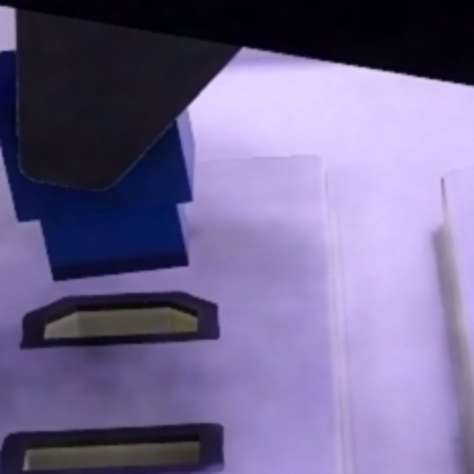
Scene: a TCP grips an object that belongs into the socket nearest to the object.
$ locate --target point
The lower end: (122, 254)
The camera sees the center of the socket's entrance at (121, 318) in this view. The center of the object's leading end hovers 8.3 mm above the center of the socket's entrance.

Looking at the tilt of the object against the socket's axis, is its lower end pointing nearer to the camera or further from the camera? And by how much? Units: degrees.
13° further

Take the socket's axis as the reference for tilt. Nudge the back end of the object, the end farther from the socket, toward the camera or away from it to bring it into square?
Away from it
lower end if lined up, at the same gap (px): (116, 254)
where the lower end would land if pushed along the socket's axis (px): (127, 318)
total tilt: 15°
